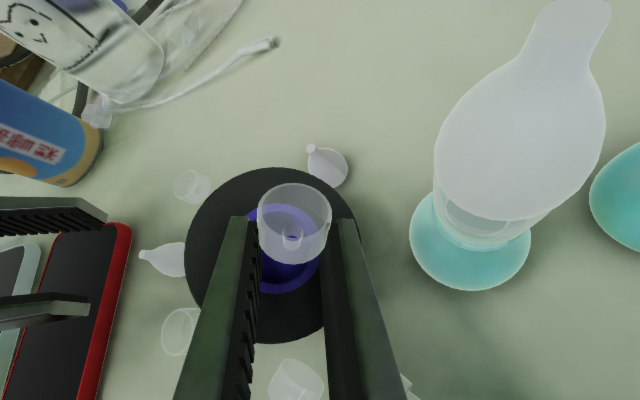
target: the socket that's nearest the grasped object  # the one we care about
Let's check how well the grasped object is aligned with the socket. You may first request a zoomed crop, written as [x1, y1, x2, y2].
[180, 170, 380, 370]
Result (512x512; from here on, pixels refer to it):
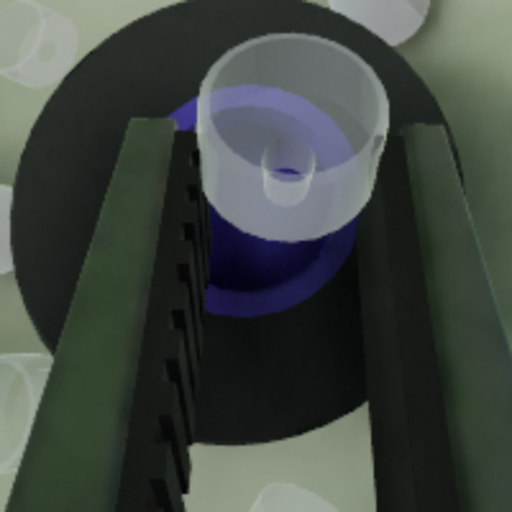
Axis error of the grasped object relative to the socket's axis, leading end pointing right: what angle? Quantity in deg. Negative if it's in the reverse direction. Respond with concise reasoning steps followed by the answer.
Leading end at (286,186)
10 mm back along its center line: (291,140)
If it were straight, that would be at (290,170)
The difference has a component of 0.2 px right
At about 9.42 px/mm, that's 0.2 / 9.42 = 0.0 mm
Its rear end leans asin(0.0 / 10) = 0° that way
Final answer: 0
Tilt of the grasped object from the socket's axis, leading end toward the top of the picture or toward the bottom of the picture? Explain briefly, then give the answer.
Leading end at (286,186)
10 mm back along its center line: (291,140)
If it were straight, that would be at (290,170)
The difference has a component of 31.8 px toward the top of the picture
At about 9.23 px/mm, that's 31.8 / 9.23 = 3.4 mm
Its rear end leans asin(3.4 / 10) = 20° that way, so its leading end points toward the bottom of the picture
Final answer: down
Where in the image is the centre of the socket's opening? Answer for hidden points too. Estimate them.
(249,194)
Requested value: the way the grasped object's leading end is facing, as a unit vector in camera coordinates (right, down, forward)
[-0.14, 0.63, 0.77]
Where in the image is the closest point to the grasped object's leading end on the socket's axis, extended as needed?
(248,181)
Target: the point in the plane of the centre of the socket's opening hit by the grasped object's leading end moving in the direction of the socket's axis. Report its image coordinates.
(282,200)
